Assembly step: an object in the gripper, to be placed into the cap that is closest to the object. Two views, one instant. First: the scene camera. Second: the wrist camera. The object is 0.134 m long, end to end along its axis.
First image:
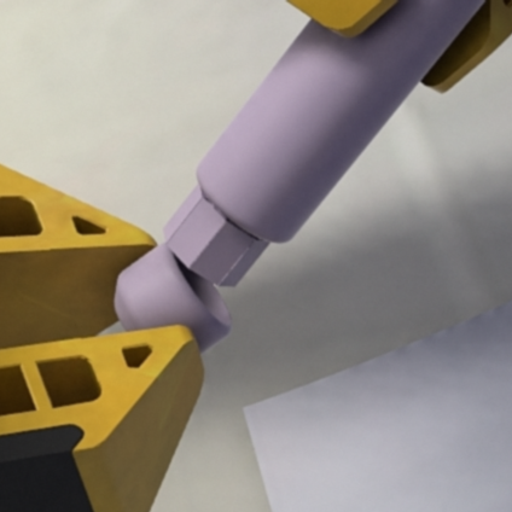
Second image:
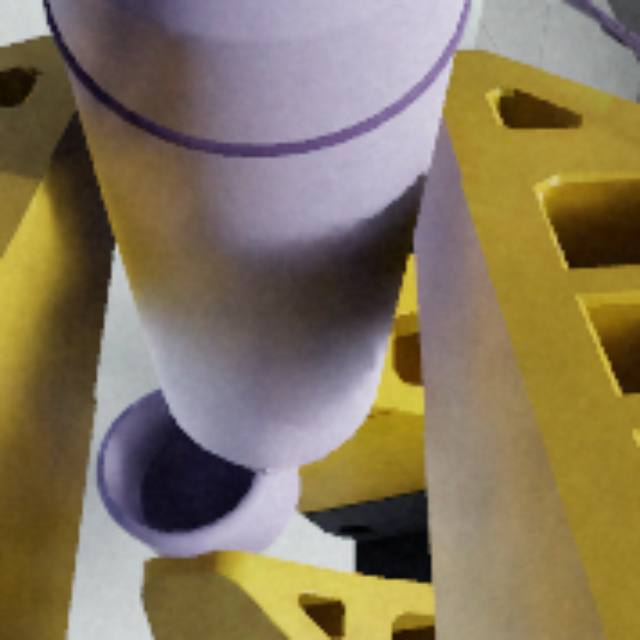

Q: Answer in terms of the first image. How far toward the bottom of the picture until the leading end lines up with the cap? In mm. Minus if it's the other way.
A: +4.4
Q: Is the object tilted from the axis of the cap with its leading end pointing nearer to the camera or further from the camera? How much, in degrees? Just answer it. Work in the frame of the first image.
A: 7° further
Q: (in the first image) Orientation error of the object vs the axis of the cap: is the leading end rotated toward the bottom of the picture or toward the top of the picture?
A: down
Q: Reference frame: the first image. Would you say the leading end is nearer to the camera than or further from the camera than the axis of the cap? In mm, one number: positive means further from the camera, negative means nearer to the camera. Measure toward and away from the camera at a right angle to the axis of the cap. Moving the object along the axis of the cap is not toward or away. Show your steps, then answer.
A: The first image: leading end at (198, 257), cap at (201, 285)
The second image: leading end at (271, 405), cap at (180, 460)
Let g be the gap along the axis, d the offset away from the first image's camera, and s the offset downward in the first image
s ≈ -4.4 mm
In the first image it looks 2.5 mm out along the axis: 0.98 g + 0.21 d = 2.5
In the second image it looks 11.5 mm across the axis (right is positive): -1.0 d + 0.09 s = 11.5
Solving: g = 5.1 mm, d = -11.9 mm
Final answer: -11.9
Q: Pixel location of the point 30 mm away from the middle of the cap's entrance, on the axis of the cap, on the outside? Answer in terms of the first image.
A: (331, 193)
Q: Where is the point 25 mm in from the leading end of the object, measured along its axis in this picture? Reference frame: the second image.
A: (268, 341)
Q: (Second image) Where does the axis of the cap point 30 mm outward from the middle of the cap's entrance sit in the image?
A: (75, 360)
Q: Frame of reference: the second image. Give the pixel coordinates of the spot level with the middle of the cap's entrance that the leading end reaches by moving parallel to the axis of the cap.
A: (283, 420)
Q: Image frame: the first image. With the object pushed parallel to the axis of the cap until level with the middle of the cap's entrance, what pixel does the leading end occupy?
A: (176, 273)
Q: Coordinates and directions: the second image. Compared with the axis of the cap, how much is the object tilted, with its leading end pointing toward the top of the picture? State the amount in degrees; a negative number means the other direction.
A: +7
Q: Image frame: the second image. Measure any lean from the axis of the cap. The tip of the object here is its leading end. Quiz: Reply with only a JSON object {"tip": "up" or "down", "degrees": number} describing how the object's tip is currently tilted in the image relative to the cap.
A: {"tip": "up", "degrees": 7}
